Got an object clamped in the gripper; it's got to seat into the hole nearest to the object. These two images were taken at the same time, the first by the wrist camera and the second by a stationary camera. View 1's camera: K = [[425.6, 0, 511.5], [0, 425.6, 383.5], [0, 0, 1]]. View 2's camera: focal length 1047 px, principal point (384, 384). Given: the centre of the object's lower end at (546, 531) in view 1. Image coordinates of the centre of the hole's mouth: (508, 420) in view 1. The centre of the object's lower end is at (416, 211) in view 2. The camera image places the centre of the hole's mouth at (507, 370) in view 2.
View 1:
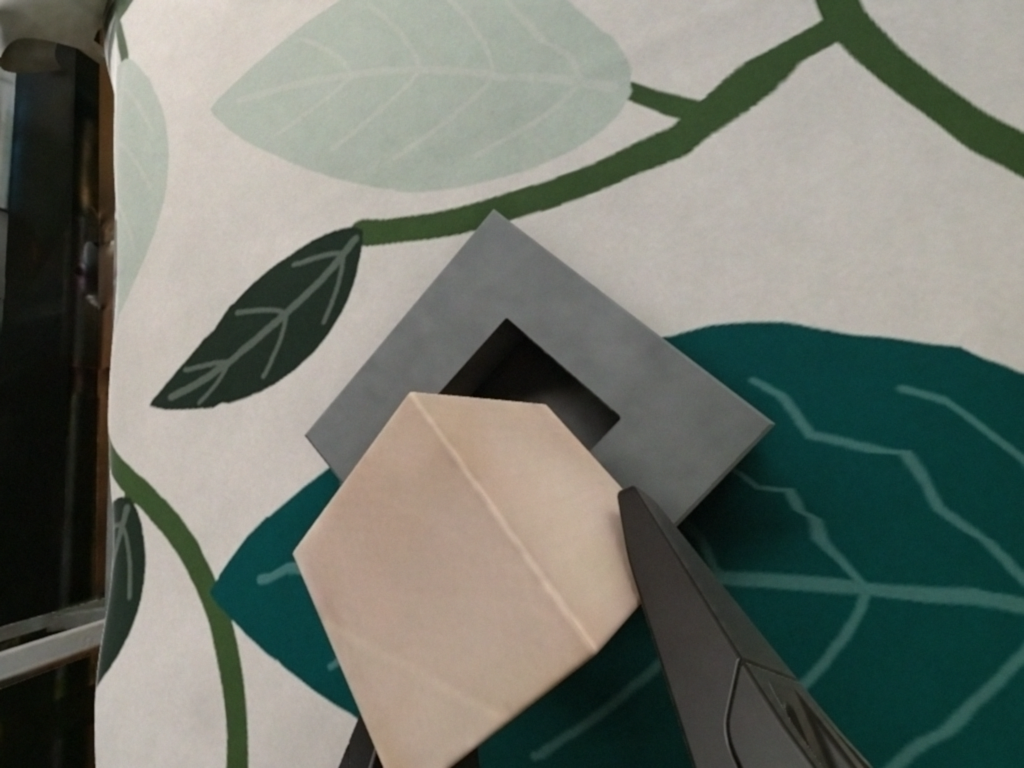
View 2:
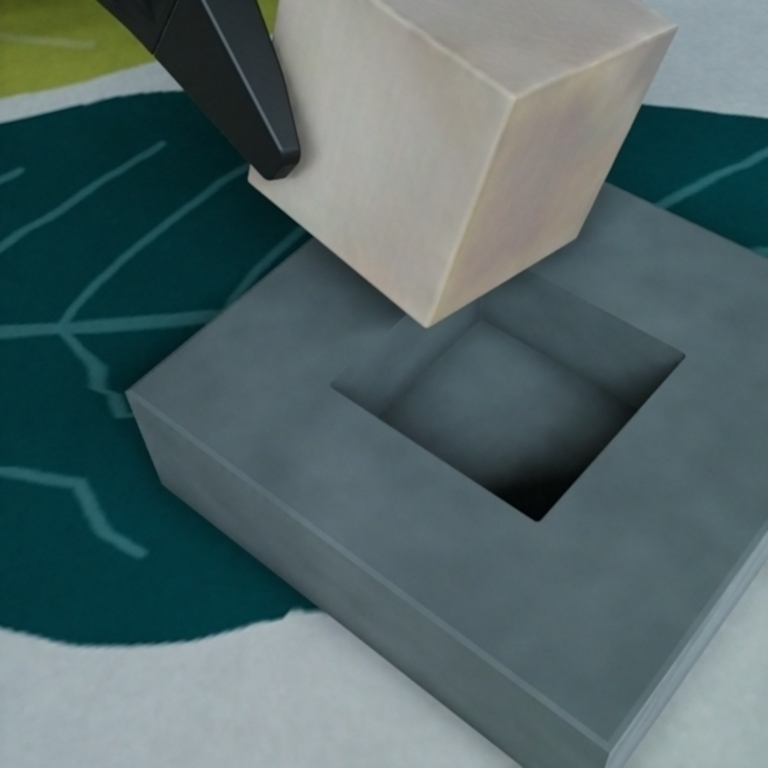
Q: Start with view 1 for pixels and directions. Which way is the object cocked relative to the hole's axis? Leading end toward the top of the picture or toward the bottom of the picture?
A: Up

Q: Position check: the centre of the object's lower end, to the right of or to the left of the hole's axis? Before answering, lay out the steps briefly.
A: Leading end at (546, 531), hole at (508, 420)
Gap along the axis ≈ 15.4 mm
Pushed straight in, it lands at (557, 521)
Its miss has a component of 47.6 px right
Scale that way ≈ 3.09 px/mm
Offset = 47.6 / 3.09 = 15.4 mm
=> Right

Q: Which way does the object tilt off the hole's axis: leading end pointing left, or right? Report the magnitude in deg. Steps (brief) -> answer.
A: Leading end at (546, 531)
50 mm back along its center line: (407, 592)
If it were straight, that would be at (479, 588)
The difference has a component of 77.9 px left
At about 5.55 px/mm, that's 77.9 / 5.55 = 14.0 mm
Its back end leans asin(14.0 / 50) = 16° that way, so its leading end points right
=> 16° right

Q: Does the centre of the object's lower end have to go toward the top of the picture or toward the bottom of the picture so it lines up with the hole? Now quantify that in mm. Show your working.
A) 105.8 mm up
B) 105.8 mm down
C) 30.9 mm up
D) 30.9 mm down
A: Leading end at (546, 531), hole at (508, 420)
Gap along the axis ≈ 15.4 mm
Pushed straight in, it lands at (557, 521)
Its miss has a component of 100.1 px toward the bottom of the picture
Scale that way ≈ 3.24 px/mm
Offset = 100.1 / 3.24 = 30.9 mm
=> C

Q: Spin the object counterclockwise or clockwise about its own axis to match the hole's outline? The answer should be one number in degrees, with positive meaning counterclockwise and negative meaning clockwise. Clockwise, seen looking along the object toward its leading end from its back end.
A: +3

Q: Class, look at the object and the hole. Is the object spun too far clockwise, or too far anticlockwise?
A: clockwise
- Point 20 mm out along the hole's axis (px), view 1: (487, 416)
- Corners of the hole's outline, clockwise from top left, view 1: (505, 315), (621, 417), (513, 535), (411, 424)
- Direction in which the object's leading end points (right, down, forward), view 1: [0.55, 0.08, 0.83]
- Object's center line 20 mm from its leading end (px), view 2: (442, 130)
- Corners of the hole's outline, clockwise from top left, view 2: (328, 385), (480, 244), (687, 354), (541, 525)
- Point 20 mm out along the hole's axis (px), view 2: (512, 301)
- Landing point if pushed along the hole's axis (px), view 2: (418, 264)
